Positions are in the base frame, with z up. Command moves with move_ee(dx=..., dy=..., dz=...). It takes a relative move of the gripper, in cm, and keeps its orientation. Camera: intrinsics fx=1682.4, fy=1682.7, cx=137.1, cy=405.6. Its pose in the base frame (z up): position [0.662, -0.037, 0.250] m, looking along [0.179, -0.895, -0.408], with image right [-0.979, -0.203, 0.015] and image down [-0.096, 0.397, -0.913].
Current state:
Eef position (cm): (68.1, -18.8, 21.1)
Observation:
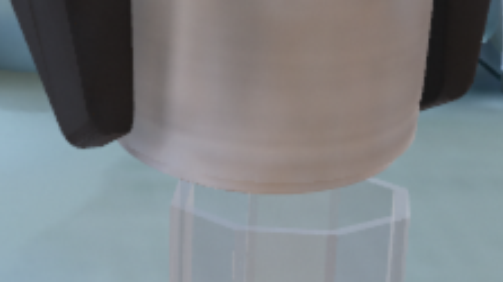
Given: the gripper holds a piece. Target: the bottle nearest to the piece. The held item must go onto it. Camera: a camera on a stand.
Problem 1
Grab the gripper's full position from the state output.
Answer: (68.1, -18.8, 21.1)
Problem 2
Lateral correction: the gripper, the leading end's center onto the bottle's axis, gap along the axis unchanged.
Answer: move_ee(dx=-0.3, dy=-0.3, dz=0.0)
